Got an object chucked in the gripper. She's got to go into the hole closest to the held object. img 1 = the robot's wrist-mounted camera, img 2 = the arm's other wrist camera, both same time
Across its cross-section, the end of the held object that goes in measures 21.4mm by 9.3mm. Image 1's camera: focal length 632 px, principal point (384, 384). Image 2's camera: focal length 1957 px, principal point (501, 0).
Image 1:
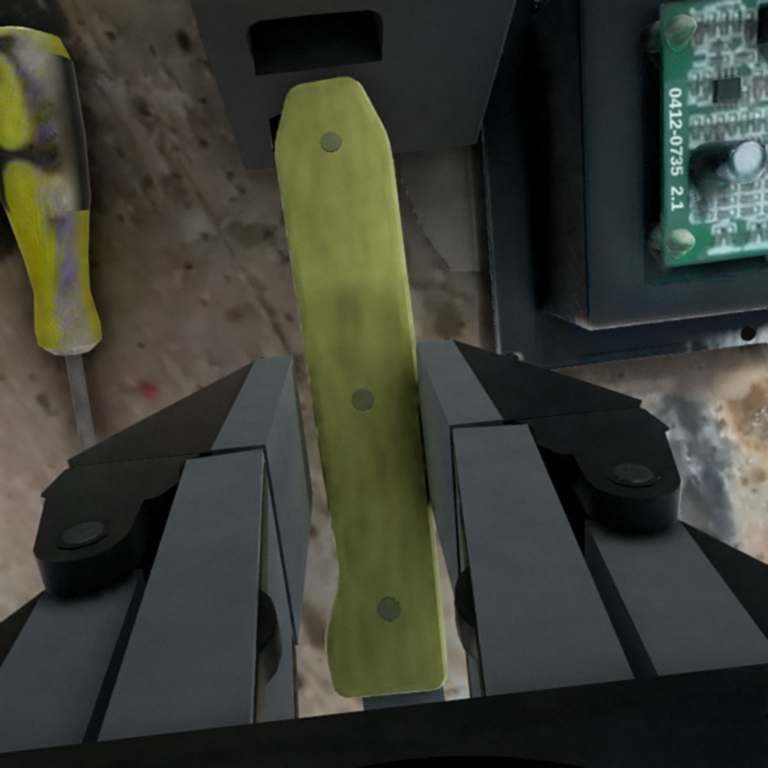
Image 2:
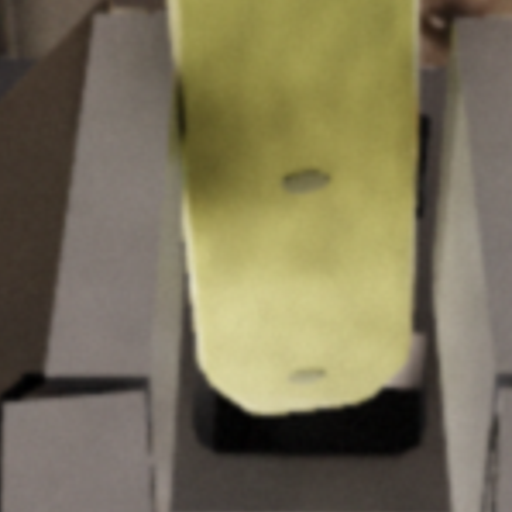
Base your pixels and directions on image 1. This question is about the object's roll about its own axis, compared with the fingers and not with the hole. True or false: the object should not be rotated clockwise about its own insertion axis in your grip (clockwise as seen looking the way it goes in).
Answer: False
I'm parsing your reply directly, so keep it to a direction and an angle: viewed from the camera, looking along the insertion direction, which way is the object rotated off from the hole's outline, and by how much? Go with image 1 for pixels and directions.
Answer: counterclockwise 8°
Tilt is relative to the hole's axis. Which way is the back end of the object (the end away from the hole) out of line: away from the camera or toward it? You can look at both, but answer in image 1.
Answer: Away from the camera
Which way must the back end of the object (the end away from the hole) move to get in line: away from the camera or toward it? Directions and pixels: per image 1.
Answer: Toward it
